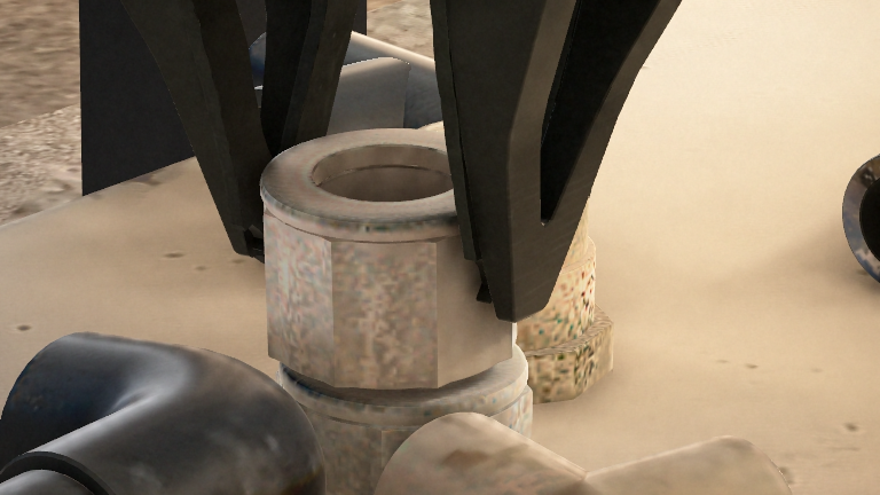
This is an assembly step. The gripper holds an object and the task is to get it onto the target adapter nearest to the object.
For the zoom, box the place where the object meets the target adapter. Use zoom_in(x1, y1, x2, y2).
zoom_in(170, 45, 620, 495)
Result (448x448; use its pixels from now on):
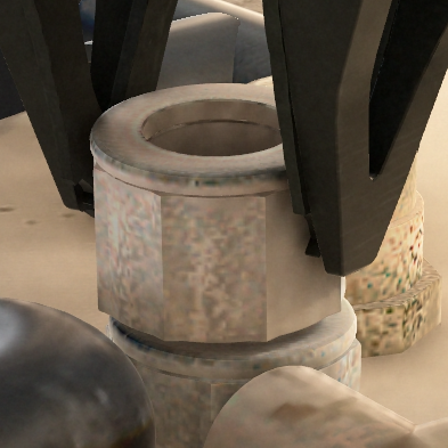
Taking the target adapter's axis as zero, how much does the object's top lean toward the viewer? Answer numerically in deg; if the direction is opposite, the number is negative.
3
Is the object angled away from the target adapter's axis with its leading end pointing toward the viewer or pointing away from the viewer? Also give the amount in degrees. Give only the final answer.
away, 3°
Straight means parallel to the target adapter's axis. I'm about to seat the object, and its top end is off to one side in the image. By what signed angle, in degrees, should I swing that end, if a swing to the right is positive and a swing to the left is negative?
2°
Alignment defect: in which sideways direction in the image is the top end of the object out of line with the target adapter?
Left
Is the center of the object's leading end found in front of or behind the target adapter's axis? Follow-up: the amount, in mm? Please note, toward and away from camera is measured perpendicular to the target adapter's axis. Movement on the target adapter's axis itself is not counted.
behind, 1 mm
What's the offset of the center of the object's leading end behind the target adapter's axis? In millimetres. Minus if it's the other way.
1
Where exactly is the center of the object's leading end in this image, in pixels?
(222, 290)
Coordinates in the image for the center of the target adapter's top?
(232, 310)
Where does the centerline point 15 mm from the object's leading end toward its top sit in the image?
(220, 200)
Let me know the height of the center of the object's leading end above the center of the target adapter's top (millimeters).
3 mm
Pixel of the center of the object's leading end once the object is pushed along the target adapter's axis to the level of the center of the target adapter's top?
(221, 309)
